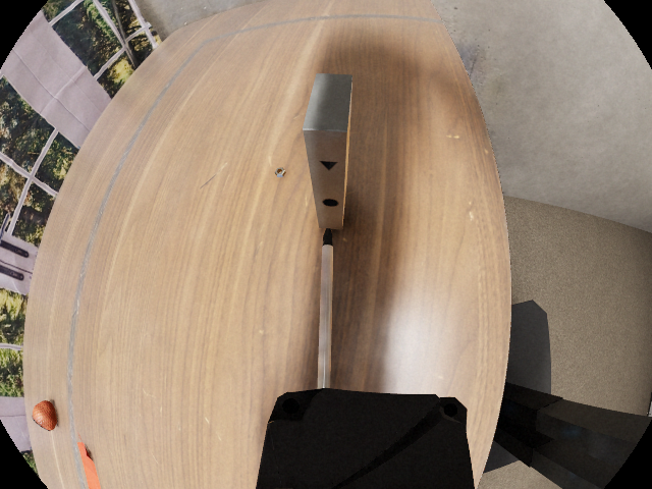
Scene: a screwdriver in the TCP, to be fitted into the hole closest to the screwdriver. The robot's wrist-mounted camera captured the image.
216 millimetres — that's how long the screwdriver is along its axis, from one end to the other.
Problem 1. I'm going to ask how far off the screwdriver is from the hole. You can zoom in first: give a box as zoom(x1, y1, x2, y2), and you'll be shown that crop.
zoom(280, 160, 410, 290)
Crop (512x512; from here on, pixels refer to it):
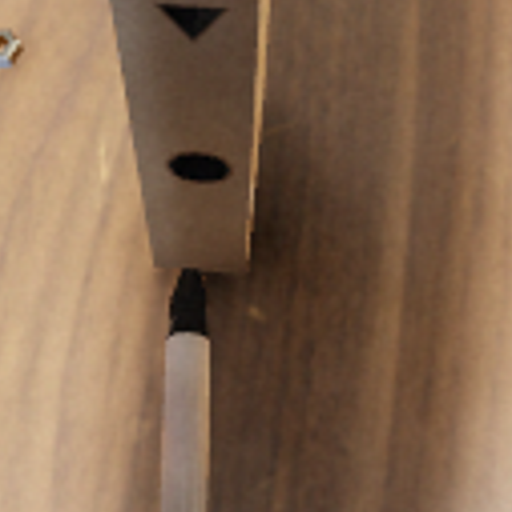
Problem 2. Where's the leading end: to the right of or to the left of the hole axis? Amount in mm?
0.5 mm right
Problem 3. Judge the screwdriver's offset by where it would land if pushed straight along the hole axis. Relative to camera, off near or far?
Near
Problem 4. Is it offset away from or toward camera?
Toward
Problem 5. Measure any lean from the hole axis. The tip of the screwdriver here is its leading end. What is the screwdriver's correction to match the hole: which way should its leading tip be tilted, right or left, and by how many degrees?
Right, 5 degrees
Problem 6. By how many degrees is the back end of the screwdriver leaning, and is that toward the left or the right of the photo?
5°, toward the right.
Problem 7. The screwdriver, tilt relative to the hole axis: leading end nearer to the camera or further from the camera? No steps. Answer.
Further
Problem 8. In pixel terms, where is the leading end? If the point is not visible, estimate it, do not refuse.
(189, 271)
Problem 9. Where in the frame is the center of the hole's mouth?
(199, 168)
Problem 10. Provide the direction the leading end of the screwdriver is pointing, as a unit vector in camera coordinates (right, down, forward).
[0.03, -0.91, 0.41]
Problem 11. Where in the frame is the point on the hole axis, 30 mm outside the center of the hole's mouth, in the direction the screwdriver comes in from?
(176, 351)
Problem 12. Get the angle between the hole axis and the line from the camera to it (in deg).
62
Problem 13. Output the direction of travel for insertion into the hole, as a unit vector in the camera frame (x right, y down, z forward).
[0.11, -0.94, 0.31]
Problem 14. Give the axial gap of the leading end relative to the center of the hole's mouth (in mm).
19.8
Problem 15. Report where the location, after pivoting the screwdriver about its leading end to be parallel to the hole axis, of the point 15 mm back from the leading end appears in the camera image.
(177, 372)
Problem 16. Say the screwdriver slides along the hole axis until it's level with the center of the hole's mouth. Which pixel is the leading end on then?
(204, 149)
